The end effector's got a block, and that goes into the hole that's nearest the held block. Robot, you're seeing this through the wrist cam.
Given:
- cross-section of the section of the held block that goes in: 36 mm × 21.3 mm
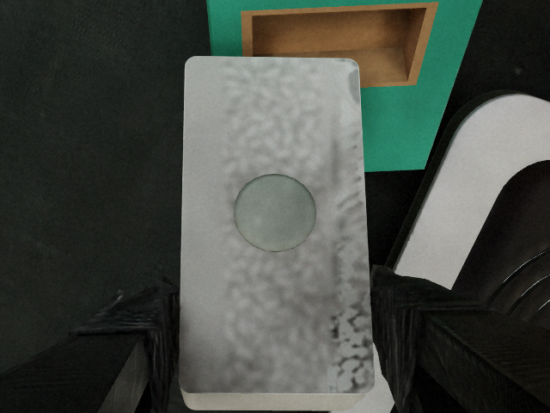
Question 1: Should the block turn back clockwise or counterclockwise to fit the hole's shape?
counterclockwise

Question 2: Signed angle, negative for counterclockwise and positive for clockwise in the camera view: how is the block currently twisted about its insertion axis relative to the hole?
3°

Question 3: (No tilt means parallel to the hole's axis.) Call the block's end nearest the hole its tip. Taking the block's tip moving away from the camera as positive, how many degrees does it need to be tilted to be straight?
8°

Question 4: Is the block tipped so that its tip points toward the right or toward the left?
Its tip points toward the right.

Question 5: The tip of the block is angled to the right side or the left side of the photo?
It is angled to the right side.

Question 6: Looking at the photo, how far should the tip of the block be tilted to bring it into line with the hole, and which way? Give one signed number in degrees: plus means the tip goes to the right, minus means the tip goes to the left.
-3°

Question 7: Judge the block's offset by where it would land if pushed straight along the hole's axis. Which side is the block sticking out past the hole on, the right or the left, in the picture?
left
